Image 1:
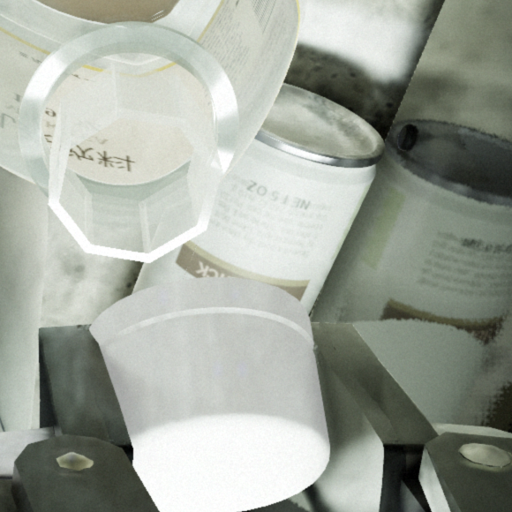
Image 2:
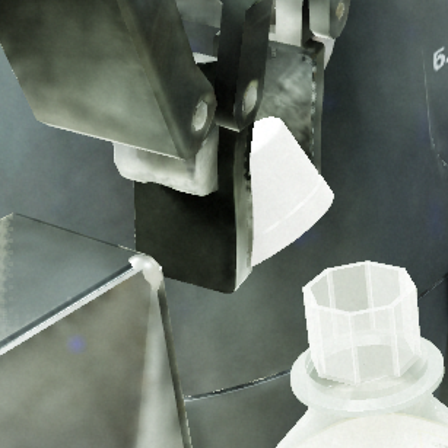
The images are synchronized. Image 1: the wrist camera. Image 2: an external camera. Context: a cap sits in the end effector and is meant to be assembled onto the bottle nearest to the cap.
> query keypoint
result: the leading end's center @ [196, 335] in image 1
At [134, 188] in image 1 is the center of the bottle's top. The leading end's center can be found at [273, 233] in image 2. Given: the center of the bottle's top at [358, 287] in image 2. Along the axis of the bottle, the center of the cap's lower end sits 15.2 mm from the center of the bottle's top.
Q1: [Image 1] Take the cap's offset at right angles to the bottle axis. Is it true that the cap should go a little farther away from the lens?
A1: No
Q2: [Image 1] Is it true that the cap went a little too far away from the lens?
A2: Yes
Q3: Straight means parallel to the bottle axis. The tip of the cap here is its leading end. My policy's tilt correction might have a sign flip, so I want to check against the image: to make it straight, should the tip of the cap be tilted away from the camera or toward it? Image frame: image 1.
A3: The tip should be tilted away from the camera.
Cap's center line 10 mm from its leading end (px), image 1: [205, 403]
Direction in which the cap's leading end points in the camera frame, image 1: [-0.02, -0.84, 0.54]
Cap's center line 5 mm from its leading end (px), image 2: [260, 213]
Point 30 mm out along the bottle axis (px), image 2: [345, 156]
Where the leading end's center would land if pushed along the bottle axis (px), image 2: [281, 298]
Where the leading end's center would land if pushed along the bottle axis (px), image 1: [186, 278]
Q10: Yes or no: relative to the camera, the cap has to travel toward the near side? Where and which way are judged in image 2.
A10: No
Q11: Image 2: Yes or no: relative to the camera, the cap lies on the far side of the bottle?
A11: No
